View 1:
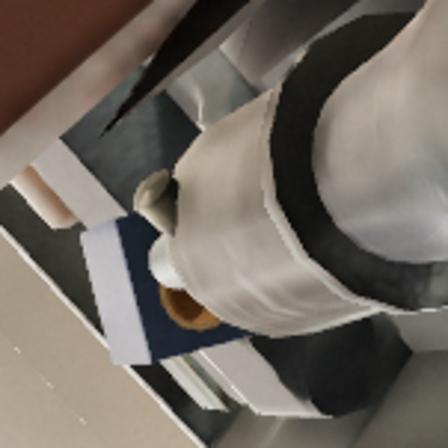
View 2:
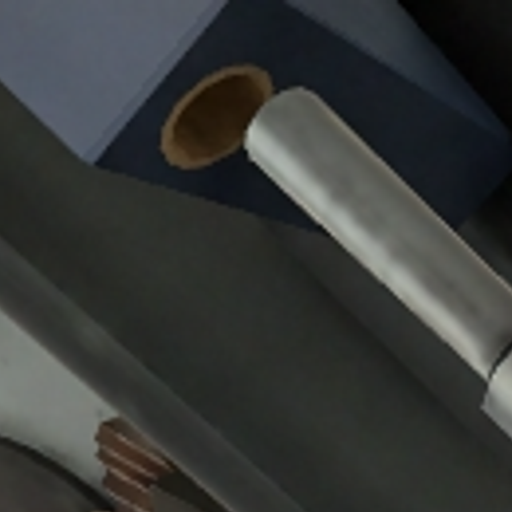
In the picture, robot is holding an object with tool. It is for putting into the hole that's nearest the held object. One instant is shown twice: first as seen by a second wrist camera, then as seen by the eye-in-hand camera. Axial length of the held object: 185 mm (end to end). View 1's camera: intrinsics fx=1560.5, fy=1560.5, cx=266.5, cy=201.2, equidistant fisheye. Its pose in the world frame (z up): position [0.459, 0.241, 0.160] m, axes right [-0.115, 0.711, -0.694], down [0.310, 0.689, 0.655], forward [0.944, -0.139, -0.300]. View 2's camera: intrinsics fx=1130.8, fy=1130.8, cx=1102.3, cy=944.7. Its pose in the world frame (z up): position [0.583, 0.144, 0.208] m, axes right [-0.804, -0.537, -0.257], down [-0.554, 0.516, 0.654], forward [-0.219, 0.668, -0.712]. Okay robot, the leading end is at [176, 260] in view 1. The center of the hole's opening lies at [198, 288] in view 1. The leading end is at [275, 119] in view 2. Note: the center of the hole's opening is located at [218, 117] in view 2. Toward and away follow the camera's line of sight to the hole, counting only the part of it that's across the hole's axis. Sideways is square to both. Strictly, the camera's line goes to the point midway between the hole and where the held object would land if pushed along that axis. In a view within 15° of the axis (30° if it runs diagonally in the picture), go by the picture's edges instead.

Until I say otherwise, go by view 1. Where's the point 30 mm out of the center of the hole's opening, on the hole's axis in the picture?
[266, 273]
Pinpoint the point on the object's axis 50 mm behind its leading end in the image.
[301, 214]
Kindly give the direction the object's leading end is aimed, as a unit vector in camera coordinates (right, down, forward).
[-0.31, 0.13, 0.94]
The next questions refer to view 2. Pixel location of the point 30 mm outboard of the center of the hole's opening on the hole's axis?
[509, 417]
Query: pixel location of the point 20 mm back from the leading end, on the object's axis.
[479, 327]
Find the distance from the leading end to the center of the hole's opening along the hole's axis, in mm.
4.3 mm
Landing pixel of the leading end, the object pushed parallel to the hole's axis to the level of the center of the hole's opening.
[228, 70]
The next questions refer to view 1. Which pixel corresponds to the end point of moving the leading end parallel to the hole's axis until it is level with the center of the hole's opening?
[168, 263]
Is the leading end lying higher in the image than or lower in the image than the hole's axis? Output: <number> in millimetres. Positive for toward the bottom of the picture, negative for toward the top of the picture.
-4.3
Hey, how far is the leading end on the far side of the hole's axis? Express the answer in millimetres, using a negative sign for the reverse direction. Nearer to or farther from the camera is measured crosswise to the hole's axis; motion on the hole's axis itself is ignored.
-3.2
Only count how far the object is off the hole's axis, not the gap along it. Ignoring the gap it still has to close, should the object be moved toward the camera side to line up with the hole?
No
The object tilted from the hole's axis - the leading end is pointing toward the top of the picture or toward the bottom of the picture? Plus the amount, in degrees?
down, 1°
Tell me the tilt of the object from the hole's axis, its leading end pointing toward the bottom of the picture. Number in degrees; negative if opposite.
1
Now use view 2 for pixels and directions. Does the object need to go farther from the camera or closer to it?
Farther from the camera, by 4.1 mm.
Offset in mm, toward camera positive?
4.1 mm
